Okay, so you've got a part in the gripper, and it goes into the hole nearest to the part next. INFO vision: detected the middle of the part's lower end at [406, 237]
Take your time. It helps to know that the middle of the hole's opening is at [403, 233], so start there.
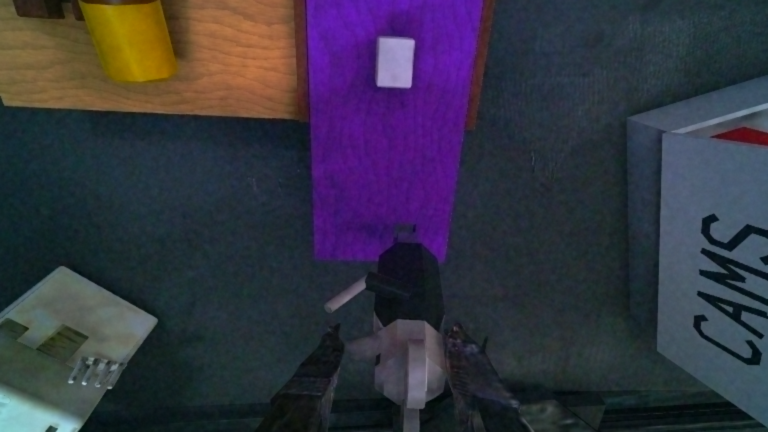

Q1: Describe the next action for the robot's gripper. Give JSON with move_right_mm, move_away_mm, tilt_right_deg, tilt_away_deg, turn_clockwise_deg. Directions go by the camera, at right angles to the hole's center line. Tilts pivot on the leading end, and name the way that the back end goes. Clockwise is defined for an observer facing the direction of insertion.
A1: {"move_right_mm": -1.2, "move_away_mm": 4.5, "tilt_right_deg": 5, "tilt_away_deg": -2, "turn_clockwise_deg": 2}

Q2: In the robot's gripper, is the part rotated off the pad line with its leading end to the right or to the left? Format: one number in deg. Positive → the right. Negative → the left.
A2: 1
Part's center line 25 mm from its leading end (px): [407, 267]
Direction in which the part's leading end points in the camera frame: [0.04, -0.49, 0.87]
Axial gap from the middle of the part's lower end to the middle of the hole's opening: 12.2 mm
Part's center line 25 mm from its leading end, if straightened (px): [411, 265]
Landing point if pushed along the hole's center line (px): [404, 226]
